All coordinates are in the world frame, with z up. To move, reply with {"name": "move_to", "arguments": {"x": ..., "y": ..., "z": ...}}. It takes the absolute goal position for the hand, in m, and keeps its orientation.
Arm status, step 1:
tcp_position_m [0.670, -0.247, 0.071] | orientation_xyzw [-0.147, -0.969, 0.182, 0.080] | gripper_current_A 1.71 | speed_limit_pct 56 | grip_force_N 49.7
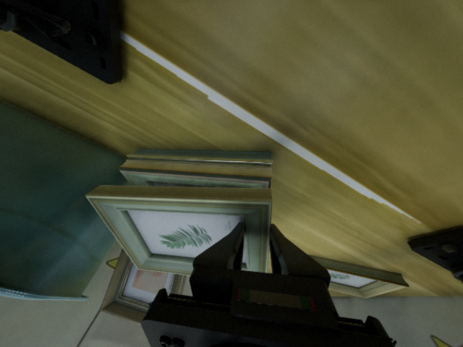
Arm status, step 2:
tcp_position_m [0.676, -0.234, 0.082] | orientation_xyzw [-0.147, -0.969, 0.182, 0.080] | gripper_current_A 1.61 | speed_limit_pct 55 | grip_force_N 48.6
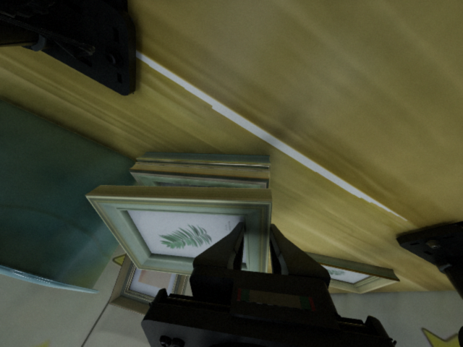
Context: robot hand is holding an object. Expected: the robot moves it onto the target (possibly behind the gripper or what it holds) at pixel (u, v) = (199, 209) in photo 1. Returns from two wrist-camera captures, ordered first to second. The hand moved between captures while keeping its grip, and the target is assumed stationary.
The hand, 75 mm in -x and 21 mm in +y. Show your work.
Now at [0.676, -0.234, 0.082]
Move by [-0.075, 0.021, 0.000]
x: 0.676 - 0.075 = 0.601
y: -0.234 + 0.021 = -0.213
z: 0.082 + 0.000 = 0.082
So: {"name": "move_to", "arguments": {"x": 0.601, "y": -0.213, "z": 0.082}}

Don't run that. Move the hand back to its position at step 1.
{"name": "move_to", "arguments": {"x": 0.670, "y": -0.247, "z": 0.071}}
